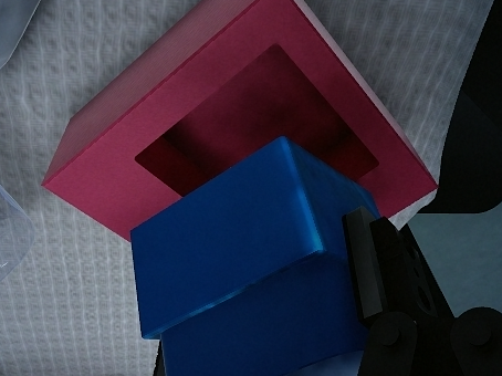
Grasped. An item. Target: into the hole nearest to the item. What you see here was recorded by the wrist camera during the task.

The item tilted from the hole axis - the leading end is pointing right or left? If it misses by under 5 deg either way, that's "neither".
left

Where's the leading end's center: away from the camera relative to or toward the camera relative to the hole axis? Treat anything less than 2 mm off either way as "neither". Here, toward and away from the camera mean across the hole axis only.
away

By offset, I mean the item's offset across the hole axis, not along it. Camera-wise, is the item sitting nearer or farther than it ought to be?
farther

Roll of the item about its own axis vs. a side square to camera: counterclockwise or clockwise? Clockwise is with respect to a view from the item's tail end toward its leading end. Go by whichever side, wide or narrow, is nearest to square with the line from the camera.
counterclockwise

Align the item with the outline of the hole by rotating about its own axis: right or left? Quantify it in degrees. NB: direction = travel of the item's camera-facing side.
right, 1 deg

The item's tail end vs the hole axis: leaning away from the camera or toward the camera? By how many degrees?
away, 22 deg
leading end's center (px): (259, 211)
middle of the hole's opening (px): (262, 161)
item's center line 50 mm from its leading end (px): (298, 354)
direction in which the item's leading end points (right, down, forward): [-0.25, -0.82, 0.51]
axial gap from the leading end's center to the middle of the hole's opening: 19.4 mm
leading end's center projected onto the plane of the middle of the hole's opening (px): (254, 178)
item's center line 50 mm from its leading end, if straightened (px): (276, 333)
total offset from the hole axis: 8.5 mm
